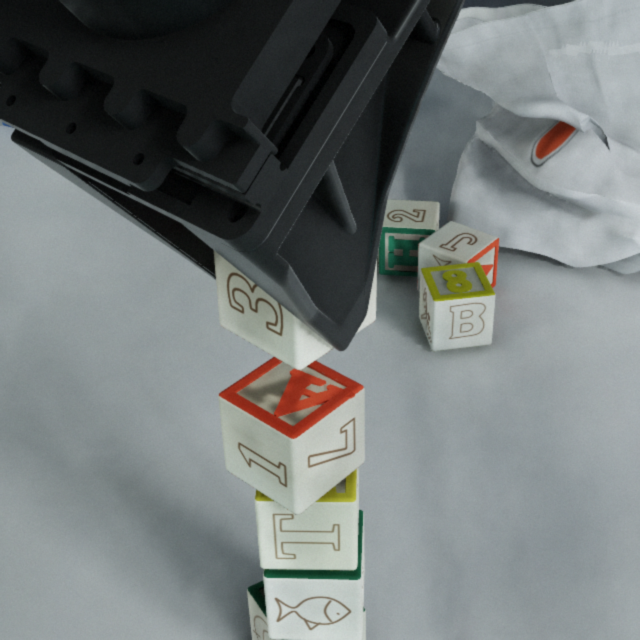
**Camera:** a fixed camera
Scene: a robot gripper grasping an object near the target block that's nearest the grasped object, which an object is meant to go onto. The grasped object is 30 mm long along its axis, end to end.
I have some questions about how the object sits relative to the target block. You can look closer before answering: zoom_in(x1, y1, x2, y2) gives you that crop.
zoom_in(210, 270, 490, 550)
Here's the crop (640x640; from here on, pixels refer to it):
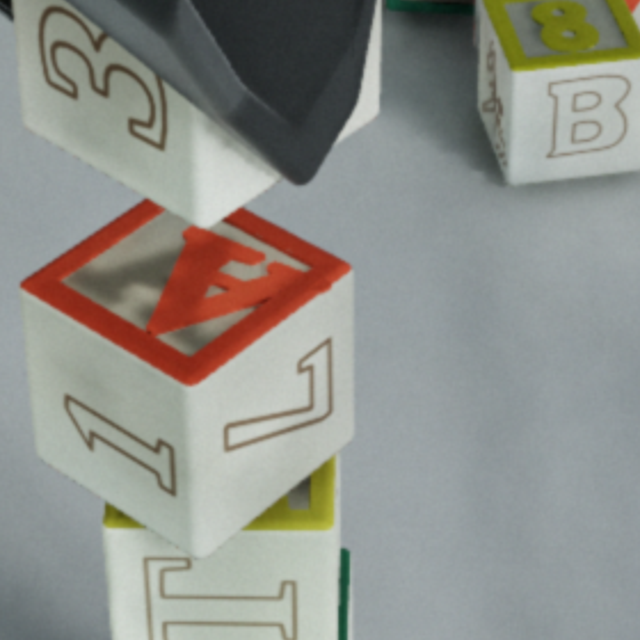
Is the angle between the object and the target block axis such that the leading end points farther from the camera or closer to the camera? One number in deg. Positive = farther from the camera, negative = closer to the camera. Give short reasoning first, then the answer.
If it were straight, the object would be seen about 55° from end-on
It's seen about 54° from end-on
Its top leans 55 - 54 = 1° closer to the camera, so its leading end points farther from the camera
=> 1
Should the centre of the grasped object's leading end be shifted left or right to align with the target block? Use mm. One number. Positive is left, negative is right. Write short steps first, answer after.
Leading end at (201, 123), target block at (186, 272)
Gap along the axis ≈ 26.3 mm
Pushed straight on, it lands at (210, 298)
Its miss has a component of 22.4 px right
Scale that way ≈ 8.12 px/mm
Offset = 22.4 / 8.12 = 2.8 mm
=> 2.8
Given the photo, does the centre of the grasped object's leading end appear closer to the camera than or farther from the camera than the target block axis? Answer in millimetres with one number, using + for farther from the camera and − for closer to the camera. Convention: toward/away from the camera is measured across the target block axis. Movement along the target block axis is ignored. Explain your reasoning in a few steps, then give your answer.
Leading end at (201, 123), target block at (186, 272)
Gap along the axis ≈ 26.3 mm
Pushed straight on, it lands at (210, 298)
Its miss has a component of 27.4 px closer to the camera
Scale that way ≈ 5.16 px/mm
Offset = 27.4 / 5.16 = 5.3 mm
=> -5.3
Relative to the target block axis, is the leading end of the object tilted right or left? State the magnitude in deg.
1 degree left
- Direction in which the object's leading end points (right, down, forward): [0.02, 0.81, 0.58]
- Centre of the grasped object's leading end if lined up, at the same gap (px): (176, 98)
